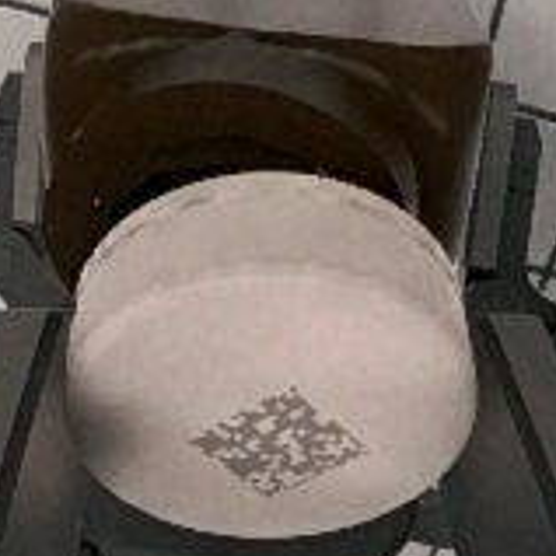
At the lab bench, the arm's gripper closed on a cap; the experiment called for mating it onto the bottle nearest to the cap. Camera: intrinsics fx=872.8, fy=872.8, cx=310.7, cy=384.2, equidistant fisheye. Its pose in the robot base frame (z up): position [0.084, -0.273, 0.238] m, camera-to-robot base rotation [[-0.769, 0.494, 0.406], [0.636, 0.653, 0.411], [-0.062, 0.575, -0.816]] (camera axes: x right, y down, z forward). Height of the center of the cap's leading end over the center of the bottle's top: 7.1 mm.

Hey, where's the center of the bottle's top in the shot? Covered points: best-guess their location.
(220, 295)

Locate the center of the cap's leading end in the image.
(268, 331)

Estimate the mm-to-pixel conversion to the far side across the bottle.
8.0

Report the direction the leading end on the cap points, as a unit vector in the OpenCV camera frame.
[-0.05, -0.75, 0.66]

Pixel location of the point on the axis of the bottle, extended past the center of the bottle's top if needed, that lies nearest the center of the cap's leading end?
(210, 330)

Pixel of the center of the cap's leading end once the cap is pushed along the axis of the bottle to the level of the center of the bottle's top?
(275, 296)

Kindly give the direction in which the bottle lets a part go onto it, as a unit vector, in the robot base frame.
[0.00, 0.00, -1.00]

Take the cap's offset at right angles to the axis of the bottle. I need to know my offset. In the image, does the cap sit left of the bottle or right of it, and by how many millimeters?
Right of it, 5.7 mm

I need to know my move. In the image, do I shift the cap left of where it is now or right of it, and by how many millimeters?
Left of it, 5.7 mm

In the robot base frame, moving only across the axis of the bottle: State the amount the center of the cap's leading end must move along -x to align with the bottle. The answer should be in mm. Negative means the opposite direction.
-4.6

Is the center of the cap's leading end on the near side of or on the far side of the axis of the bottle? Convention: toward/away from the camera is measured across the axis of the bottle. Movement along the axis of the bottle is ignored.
near side

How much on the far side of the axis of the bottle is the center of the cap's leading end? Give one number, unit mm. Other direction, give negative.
-1.5

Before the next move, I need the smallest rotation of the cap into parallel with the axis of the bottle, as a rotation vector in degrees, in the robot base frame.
[14, -4, 0]

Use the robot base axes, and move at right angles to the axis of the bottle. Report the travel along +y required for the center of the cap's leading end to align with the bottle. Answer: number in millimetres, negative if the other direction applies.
-3.7

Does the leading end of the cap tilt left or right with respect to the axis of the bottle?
left

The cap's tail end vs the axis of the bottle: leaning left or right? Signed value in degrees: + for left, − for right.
-9

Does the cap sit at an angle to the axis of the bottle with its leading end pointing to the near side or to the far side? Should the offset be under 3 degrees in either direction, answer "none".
near side
